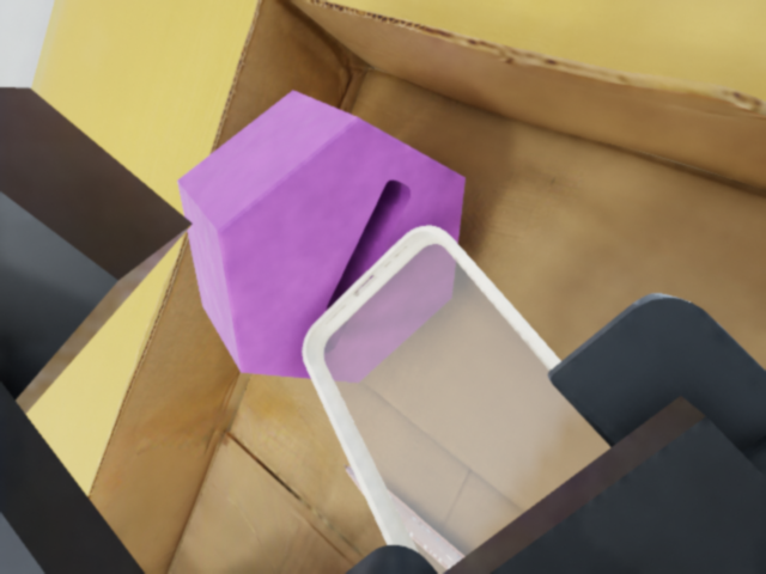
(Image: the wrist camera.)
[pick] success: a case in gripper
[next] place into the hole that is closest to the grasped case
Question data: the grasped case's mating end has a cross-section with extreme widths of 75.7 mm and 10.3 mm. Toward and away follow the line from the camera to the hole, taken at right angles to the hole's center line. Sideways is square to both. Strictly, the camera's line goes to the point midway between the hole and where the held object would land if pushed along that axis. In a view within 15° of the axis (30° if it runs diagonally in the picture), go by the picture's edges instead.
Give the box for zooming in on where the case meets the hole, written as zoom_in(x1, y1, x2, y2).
zoom_in(70, 60, 530, 520)
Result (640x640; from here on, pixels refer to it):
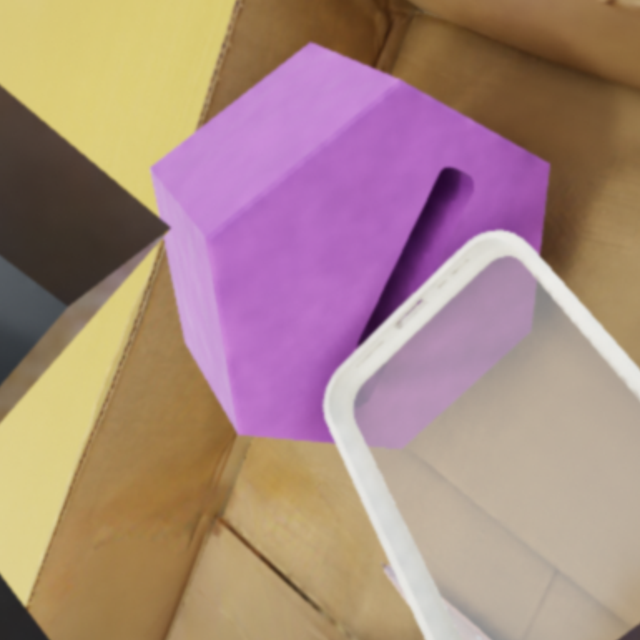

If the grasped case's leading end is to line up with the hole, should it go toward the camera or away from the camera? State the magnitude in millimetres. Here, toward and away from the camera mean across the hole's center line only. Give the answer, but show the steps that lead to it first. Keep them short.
Leading end at [407, 309], hole at [401, 294]
Gap along the axis ≈ 9.3 mm
Pushed straight in, it lands at [391, 295]
Its miss has a component of 7.3 px toward the camera
Scale that way ≈ 2.56 px/mm
Offset = 7.3 / 2.56 = 2.9 mm
So: 2.9 mm away

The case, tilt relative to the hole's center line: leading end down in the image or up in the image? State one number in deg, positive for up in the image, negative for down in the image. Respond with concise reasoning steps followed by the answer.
Leading end at [407, 309]
50 mm back along its center line: [494, 446]
If it were straight, that would be at [516, 405]
The difference has a component of 45.8 px down in the image
At about 4.23 px/mm, that's 45.8 / 4.23 = 10.8 mm
Its tail end leans asin(10.8 / 50) = 12° that way, so its leading end points up in the image
So: 12

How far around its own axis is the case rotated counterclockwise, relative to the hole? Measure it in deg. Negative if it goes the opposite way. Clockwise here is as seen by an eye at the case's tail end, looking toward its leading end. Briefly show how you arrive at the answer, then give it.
Across its leading end, its midline runs from [335, 379] to [483, 235]
Matched to the hole, that would run from [352, 383] to [469, 227]
So it's rolled about 13° clockwise
So: -13

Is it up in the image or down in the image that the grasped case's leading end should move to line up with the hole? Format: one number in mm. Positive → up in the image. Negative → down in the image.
2.4

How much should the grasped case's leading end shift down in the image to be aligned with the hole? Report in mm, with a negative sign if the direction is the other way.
-2.4

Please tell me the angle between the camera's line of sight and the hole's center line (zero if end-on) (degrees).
41

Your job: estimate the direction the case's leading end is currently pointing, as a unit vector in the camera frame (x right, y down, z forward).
[-0.45, -0.66, 0.60]

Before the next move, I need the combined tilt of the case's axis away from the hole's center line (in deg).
15
